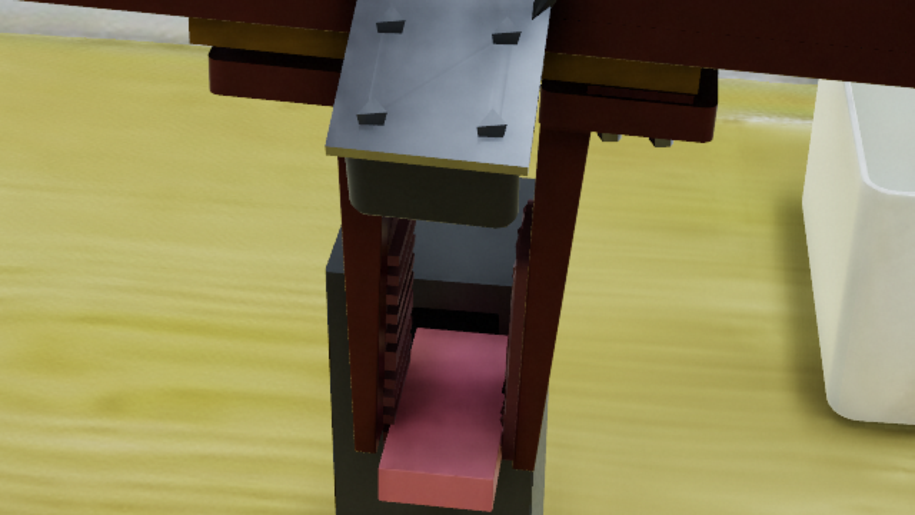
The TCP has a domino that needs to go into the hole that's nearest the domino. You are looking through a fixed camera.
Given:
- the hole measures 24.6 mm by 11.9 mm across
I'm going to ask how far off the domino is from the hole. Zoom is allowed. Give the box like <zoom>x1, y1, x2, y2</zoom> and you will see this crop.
<zoom>350, 225, 640, 515</zoom>
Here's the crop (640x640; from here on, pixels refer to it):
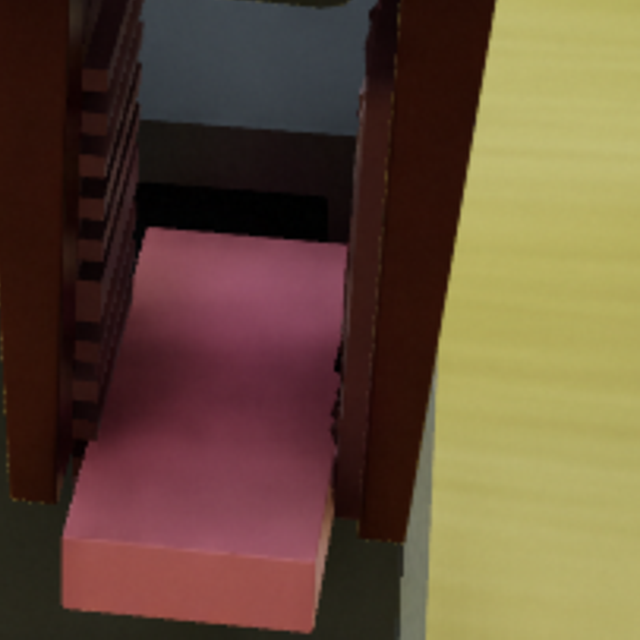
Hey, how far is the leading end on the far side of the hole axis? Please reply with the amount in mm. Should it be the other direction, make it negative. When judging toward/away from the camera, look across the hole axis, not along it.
1
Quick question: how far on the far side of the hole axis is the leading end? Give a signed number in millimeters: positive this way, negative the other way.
1
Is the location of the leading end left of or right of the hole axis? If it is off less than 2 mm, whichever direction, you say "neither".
right
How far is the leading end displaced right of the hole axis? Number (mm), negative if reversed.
7
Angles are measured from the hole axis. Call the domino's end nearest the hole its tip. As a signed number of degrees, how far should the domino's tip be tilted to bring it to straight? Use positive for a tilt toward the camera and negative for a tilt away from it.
+2°
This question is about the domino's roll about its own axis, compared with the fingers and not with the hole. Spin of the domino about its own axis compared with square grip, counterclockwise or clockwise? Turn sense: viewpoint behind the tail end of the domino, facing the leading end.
counterclockwise
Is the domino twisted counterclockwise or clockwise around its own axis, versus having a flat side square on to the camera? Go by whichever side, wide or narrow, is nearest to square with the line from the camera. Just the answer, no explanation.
counterclockwise
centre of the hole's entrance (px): (189, 240)
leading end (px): (258, 270)
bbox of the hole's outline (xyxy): [51, 174, 328, 306]
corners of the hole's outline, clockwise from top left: (51, 174), (328, 196), (326, 306), (54, 284)
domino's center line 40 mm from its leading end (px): (196, 545)
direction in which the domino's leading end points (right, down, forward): [0.13, -0.51, 0.85]
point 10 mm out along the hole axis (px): (173, 306)
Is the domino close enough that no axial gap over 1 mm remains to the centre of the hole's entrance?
yes
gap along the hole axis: 1 mm
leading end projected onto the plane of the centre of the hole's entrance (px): (259, 265)
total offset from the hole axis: 7 mm
